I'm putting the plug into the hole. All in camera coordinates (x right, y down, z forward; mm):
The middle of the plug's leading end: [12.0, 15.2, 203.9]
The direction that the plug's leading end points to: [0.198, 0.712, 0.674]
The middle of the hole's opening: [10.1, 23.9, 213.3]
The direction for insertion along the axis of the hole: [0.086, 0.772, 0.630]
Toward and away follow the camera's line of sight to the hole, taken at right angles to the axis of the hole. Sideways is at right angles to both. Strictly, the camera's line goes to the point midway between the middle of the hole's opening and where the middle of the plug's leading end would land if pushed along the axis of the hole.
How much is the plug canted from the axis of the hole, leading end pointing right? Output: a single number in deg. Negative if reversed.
7

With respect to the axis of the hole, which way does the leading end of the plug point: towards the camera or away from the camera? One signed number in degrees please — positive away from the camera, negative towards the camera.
4

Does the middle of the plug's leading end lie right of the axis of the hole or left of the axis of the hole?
Right

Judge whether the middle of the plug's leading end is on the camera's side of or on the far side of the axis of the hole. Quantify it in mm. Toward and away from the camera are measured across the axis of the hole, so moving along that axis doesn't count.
1.8 mm to the camera's side
